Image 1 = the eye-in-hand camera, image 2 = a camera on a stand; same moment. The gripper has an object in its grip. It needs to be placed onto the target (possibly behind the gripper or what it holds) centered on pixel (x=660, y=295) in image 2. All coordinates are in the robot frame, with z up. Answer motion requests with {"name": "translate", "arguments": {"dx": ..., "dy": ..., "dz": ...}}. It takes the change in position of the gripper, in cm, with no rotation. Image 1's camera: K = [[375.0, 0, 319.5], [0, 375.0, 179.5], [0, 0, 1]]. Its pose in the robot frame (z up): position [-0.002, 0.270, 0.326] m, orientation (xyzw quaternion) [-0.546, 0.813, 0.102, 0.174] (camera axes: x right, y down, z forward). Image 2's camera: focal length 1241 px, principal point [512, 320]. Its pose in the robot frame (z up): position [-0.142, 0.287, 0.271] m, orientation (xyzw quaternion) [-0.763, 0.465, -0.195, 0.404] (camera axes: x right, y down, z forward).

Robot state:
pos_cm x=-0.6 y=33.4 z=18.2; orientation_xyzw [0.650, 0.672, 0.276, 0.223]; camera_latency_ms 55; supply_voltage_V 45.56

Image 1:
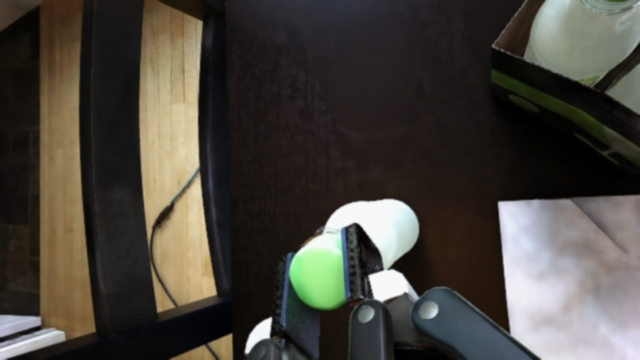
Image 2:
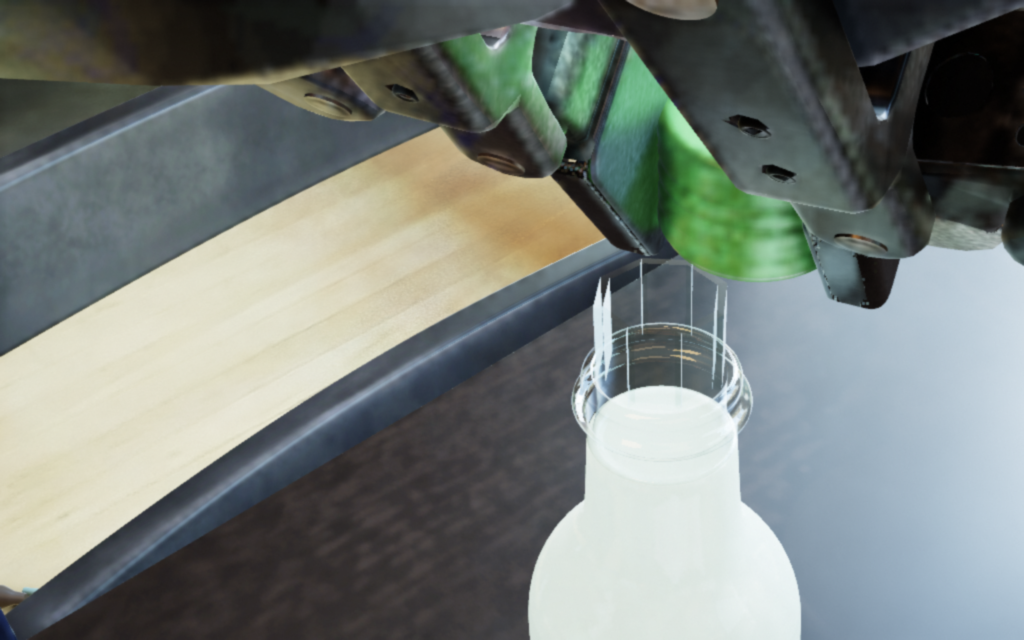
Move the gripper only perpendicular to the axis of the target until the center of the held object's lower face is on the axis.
{"name": "translate", "arguments": {"dx": 0.4, "dy": 1.5, "dz": 0.0}}
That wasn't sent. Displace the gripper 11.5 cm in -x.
{"name": "translate", "arguments": {"dx": -11.5, "dy": 0.0, "dz": 0.0}}
